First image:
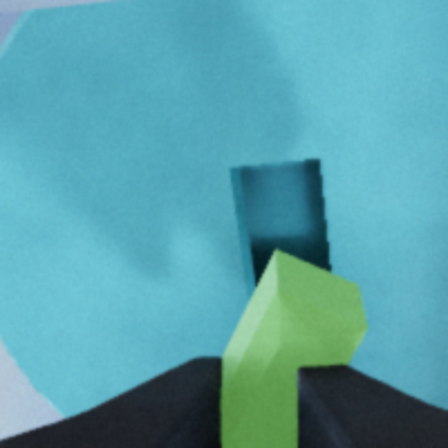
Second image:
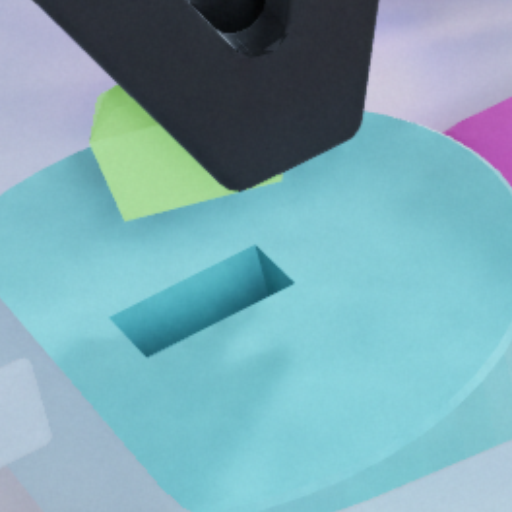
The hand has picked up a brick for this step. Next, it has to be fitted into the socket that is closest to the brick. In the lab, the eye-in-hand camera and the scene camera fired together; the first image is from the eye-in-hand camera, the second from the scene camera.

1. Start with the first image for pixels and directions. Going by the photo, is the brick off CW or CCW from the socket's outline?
It's off 32° CW.
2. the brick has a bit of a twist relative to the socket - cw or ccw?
cw
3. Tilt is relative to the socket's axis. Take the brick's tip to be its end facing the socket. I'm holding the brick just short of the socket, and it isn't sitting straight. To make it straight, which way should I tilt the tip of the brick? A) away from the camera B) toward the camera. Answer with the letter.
B
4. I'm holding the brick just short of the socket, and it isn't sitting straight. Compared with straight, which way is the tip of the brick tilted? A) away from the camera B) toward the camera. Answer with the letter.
A
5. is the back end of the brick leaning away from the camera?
no
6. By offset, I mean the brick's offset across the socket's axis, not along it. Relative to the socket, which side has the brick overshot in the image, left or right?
Right
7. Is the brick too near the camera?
No
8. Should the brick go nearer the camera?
Yes
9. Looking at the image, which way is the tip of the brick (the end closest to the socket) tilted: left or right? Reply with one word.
left
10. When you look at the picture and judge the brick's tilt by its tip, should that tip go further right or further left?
The tip should go further right.
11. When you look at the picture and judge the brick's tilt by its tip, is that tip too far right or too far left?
The tip is too far left.
